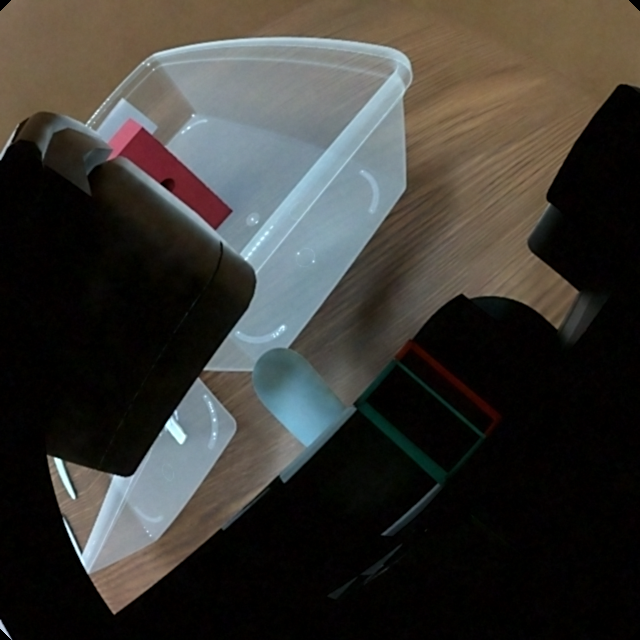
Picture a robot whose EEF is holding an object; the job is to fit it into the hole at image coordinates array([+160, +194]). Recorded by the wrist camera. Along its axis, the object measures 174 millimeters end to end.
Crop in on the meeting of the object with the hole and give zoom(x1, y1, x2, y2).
zoom(70, 70, 450, 450)
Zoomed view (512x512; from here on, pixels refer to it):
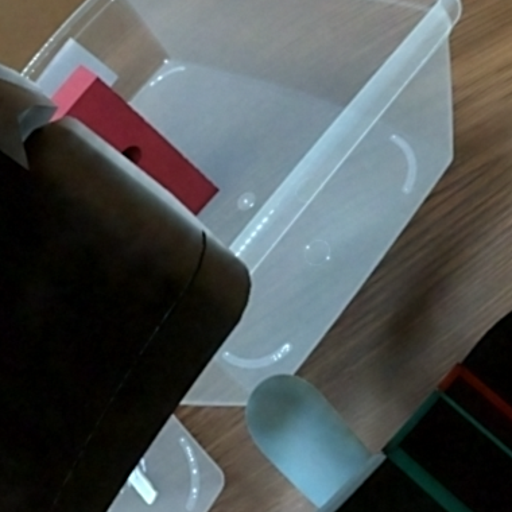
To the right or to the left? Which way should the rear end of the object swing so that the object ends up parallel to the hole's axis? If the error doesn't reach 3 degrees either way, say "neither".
neither
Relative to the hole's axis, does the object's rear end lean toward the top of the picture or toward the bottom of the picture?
Down
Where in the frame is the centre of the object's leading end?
(258, 385)
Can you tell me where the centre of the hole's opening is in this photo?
(121, 168)
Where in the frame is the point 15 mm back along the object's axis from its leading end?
(294, 426)
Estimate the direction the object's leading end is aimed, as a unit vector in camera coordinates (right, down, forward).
[-0.68, -0.68, 0.27]
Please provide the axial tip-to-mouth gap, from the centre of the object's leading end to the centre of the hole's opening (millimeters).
141
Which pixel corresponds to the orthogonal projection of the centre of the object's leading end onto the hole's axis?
(299, 363)
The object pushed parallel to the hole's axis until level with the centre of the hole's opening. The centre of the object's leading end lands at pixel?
(92, 174)
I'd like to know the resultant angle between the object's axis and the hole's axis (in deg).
6
